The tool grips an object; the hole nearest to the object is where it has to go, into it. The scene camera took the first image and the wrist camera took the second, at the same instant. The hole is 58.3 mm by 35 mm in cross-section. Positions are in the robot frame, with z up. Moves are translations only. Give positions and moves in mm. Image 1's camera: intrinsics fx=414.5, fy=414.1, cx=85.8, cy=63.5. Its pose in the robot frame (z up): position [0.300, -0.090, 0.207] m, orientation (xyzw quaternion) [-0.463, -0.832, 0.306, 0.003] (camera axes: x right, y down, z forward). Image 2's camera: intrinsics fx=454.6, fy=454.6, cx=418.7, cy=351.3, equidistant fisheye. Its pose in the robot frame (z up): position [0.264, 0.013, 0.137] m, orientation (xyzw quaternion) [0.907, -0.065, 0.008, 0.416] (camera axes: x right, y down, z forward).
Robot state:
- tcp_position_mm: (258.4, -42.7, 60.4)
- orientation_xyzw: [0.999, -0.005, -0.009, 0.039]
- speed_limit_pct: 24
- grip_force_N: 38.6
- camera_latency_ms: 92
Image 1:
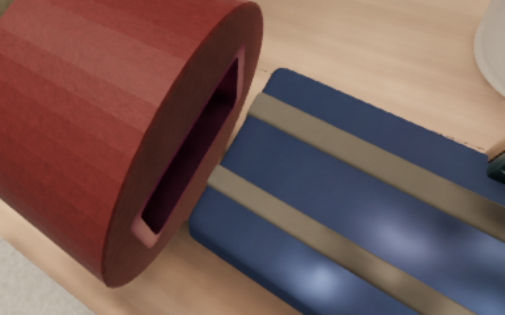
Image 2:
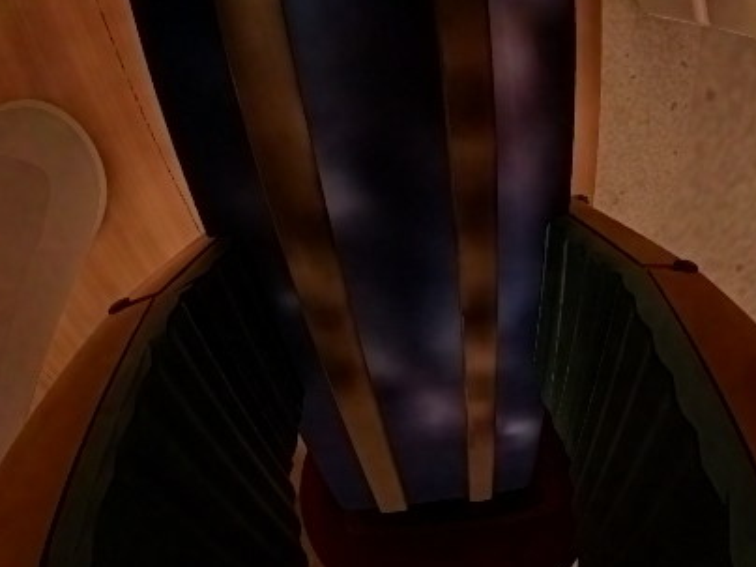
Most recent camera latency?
92 ms

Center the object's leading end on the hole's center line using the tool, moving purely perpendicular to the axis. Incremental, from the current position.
(4.4, 0.0, -0.5)
